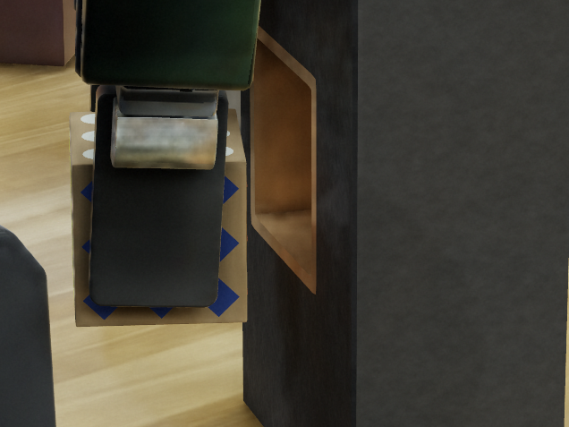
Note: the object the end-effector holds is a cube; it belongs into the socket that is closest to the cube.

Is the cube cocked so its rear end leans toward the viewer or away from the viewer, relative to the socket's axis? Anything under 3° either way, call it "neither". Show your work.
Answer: If it were straight, the cube would be seen about 75° from end-on
It's seen about 87° from end-on
Its rear end leans 87 - 75 = 12° away from the viewer, so its leading end points toward the viewer
So: Away
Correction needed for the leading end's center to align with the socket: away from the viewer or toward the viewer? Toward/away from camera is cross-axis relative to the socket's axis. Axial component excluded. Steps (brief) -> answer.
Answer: Leading end at (242, 214), socket at (282, 154)
Gap along the axis ≈ 10.5 mm
Pushed straight in, it lands at (299, 208)
Its miss has a component of 12.2 px toward the viewer
Scale that way ≈ 1.59 px/mm
Offset = 12.2 / 1.59 = 7.7 mm
So: Away
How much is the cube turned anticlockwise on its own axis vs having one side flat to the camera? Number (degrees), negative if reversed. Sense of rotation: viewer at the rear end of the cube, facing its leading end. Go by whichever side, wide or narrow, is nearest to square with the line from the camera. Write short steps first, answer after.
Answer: Across its leading end, its midline runs from (242, 133) to (242, 293)
Square to the camera, that would run from (240, 129) to (244, 298)
So it's rolled about 19° clockwise
So: -19
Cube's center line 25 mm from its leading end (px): (98, 217)
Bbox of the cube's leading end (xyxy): [236, 107, 248, 323]
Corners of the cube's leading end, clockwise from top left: (236, 107), (247, 160), (248, 323), (237, 264)
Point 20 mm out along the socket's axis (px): (173, 165)
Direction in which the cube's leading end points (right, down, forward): [0.99, -0.03, 0.10]
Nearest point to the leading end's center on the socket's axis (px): (225, 160)
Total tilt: 13°
